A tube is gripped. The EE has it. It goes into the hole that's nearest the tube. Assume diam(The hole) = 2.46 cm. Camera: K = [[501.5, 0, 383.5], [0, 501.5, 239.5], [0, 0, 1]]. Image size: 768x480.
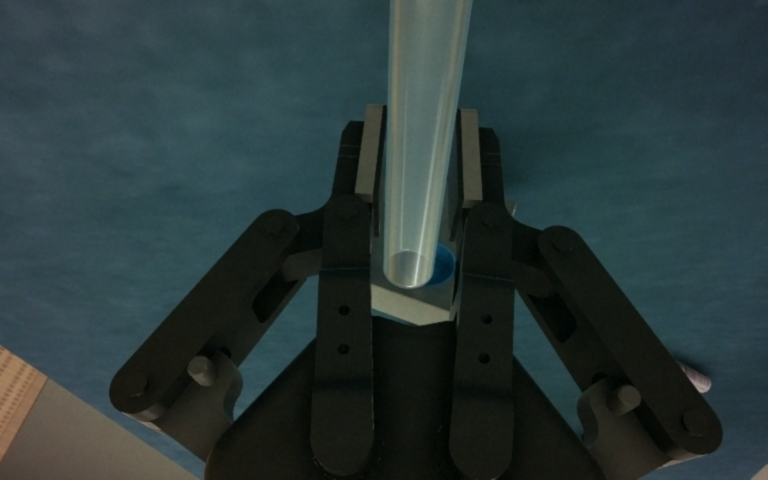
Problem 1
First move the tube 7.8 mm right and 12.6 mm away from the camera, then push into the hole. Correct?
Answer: Yes. It's already straight, so go ahead.
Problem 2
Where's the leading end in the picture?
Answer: (408, 268)
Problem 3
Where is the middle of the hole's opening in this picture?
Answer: (427, 262)
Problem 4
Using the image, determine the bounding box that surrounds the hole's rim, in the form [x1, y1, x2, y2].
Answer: [399, 242, 454, 284]
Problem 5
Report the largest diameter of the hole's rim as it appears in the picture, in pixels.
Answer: 55
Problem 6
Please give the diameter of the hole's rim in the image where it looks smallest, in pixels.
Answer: 42
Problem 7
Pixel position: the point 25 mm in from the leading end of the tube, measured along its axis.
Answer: (411, 228)
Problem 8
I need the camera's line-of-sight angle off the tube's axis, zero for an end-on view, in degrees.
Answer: 38.4
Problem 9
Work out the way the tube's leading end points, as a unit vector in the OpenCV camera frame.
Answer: [-0.02, 0.66, 0.75]
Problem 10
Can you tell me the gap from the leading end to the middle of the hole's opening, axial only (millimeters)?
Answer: 9.9
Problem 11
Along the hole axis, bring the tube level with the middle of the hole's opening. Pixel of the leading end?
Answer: (407, 283)
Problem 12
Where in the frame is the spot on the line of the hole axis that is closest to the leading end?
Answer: (428, 248)
